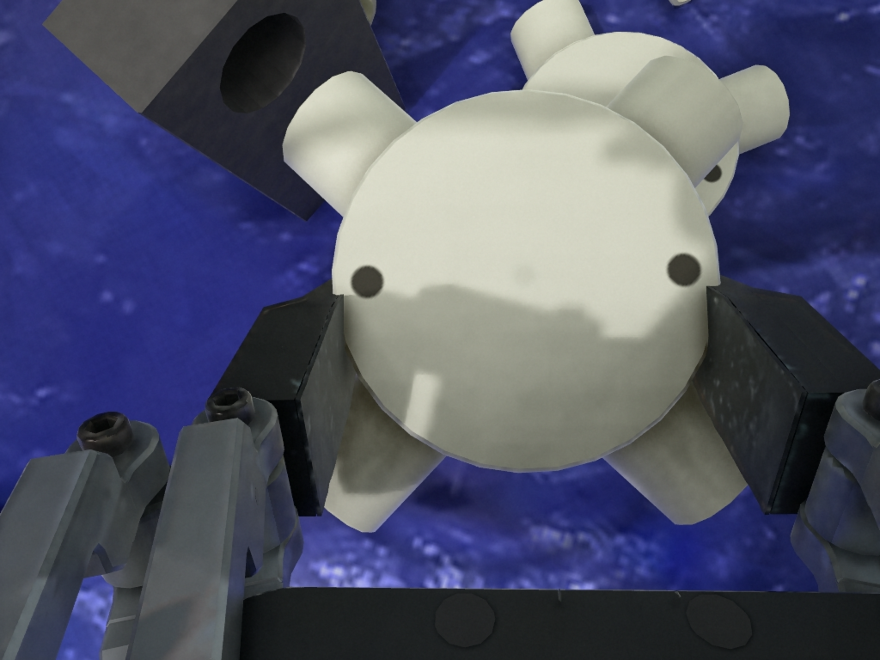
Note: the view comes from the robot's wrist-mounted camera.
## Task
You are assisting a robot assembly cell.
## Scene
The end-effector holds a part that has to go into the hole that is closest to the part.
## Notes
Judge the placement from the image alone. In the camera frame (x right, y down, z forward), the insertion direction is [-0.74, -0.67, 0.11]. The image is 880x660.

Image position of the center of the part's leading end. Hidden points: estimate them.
[324, 119]

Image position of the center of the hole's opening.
[264, 65]

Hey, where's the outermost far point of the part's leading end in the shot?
[341, 135]

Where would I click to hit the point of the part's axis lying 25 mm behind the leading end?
[409, 197]

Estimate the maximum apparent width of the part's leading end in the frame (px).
116

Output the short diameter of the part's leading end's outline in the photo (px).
51

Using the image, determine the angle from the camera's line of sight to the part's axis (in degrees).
65

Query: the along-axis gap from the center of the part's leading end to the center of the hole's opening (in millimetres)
22.9

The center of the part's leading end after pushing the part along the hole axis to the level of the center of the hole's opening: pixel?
[248, 53]

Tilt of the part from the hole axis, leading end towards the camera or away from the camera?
Towards

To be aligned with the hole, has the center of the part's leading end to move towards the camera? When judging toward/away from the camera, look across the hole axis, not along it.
No

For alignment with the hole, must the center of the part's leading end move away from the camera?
Yes

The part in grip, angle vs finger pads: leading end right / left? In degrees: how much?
46° left

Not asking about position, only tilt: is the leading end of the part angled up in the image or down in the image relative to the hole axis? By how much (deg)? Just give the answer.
1° up

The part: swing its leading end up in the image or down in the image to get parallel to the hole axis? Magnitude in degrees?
1° down
